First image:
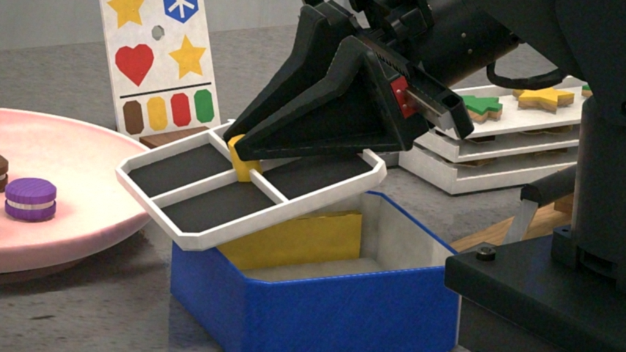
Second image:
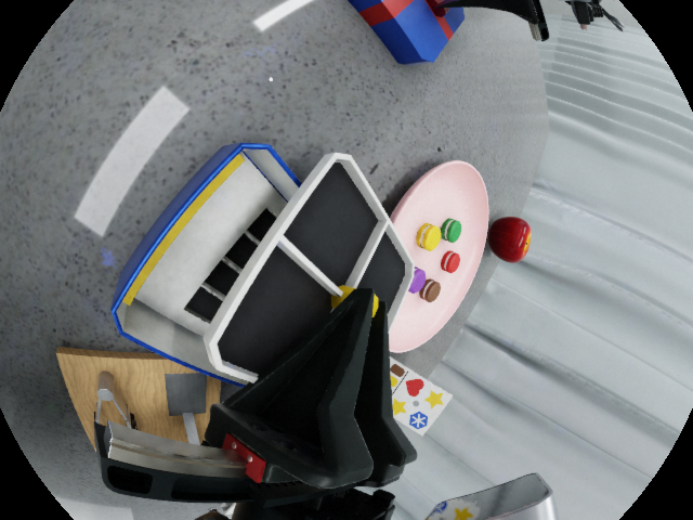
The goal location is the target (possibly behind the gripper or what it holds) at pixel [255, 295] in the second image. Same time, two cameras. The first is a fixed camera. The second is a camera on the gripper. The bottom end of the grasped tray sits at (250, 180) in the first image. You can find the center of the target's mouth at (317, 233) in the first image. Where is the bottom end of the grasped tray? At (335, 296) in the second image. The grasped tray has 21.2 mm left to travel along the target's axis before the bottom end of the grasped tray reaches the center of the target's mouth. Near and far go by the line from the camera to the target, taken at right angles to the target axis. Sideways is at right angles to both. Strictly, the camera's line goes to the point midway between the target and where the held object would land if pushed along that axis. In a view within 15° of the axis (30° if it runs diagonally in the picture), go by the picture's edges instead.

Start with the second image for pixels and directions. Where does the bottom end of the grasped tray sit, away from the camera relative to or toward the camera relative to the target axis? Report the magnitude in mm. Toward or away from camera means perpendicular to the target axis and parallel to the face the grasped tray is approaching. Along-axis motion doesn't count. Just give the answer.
Away, 22.7 mm
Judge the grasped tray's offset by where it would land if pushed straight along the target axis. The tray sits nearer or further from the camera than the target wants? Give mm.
Further, 22.7 mm.
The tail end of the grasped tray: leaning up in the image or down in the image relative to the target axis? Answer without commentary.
Up
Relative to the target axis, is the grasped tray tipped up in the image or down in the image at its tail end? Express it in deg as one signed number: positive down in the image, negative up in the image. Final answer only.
-15
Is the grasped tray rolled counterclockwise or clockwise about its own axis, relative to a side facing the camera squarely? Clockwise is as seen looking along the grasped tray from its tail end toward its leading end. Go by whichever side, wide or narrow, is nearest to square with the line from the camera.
Clockwise
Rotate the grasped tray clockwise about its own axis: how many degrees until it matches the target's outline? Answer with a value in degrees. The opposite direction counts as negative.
0
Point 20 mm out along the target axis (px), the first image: (320, 195)
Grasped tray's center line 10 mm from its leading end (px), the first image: (246, 163)
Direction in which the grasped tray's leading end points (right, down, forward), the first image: [0.18, 0.88, 0.43]
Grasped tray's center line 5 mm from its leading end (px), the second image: (342, 298)
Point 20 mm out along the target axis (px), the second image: (269, 315)
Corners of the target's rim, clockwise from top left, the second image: (257, 134), (367, 270), (264, 392), (107, 324)
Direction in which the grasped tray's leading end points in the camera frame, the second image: [-0.75, -0.12, 0.65]
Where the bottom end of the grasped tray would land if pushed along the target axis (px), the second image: (314, 280)
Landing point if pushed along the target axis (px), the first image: (248, 220)
